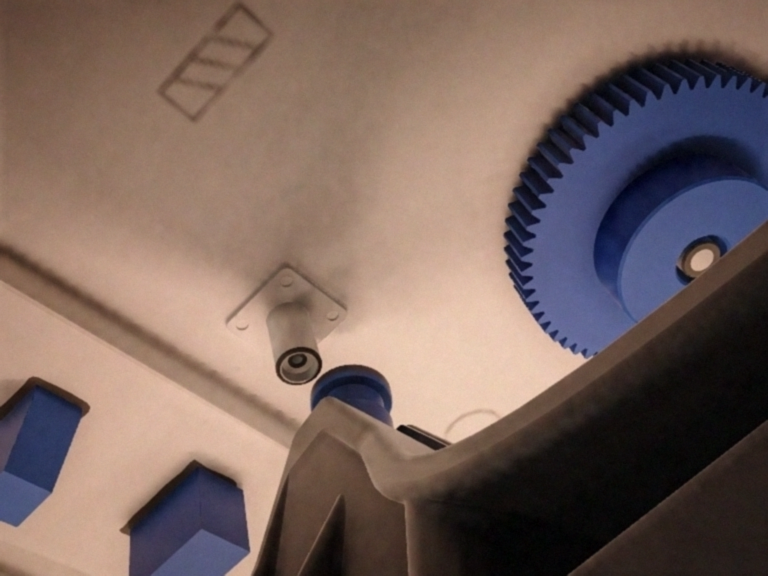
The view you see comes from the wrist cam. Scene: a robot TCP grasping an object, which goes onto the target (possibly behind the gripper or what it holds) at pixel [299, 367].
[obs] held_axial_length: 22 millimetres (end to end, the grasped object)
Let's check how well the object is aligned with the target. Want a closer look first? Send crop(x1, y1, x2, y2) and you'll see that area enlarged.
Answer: crop(260, 250, 490, 480)
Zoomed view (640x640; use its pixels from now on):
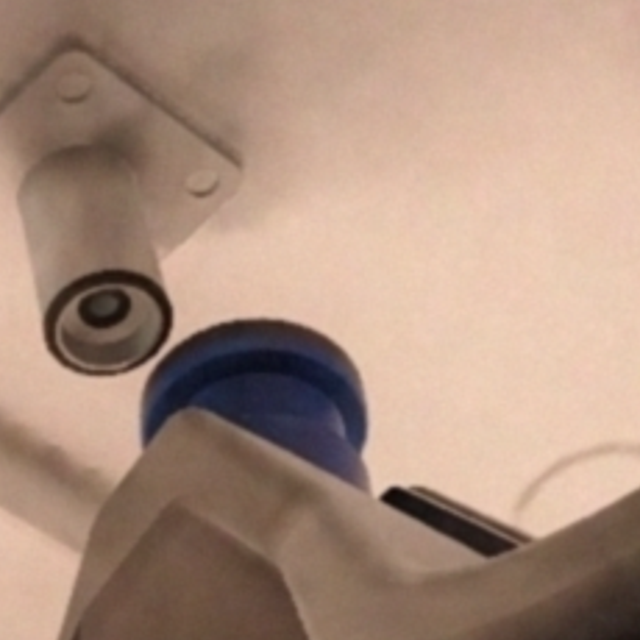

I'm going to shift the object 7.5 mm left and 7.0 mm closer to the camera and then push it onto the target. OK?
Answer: No. Tilt the object's tail end 7 deg right, pivoting on its leading end. Then make that move, and guide it straight on.
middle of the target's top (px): (109, 328)
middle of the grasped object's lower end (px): (252, 403)
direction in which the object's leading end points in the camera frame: [-0.11, -0.53, 0.84]
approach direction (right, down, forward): [-0.23, -0.52, 0.82]
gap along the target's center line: 2.8 mm
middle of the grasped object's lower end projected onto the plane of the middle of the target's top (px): (243, 376)
